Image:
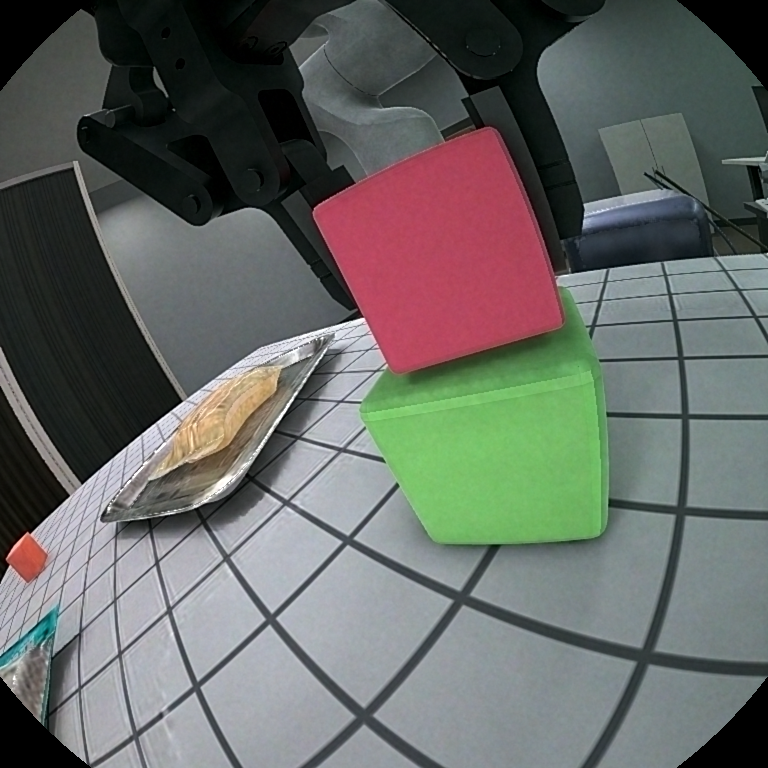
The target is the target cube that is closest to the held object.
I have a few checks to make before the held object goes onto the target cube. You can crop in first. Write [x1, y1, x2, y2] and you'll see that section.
[230, 120, 640, 530]
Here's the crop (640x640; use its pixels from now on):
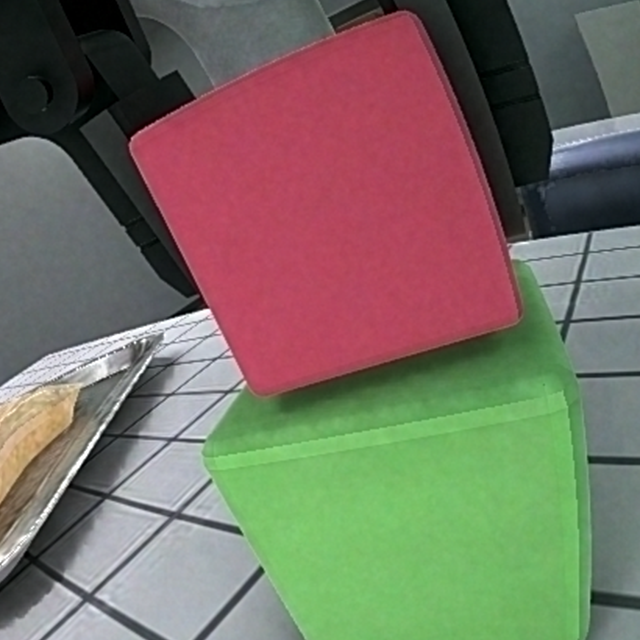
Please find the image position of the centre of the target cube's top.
(386, 332)
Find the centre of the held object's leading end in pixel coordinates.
(386, 314)
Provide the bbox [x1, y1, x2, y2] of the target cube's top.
[192, 252, 569, 446]
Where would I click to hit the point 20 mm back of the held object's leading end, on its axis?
(335, 186)
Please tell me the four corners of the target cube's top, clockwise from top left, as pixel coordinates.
(291, 315), (521, 252), (569, 371), (192, 446)
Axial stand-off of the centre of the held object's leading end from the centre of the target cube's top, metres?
0.003 m
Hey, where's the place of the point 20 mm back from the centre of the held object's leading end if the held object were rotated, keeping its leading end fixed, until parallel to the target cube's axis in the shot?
(336, 186)
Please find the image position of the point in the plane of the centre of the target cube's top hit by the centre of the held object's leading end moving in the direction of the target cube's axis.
(392, 331)
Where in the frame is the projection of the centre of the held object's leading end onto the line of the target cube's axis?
(380, 315)
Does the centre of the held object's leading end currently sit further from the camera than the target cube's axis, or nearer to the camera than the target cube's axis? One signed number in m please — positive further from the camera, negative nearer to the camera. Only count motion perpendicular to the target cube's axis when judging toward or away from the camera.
-0.001
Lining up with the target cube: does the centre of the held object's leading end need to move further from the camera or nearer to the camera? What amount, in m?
0.001 m further
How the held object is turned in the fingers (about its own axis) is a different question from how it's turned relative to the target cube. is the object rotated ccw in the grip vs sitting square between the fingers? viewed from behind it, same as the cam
yes
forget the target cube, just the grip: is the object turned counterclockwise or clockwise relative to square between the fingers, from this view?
counterclockwise
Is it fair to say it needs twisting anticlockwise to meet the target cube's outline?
No
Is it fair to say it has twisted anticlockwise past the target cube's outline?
Yes
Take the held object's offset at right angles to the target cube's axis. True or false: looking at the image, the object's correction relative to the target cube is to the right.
False
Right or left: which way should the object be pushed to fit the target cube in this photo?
It should be pushed to the left.
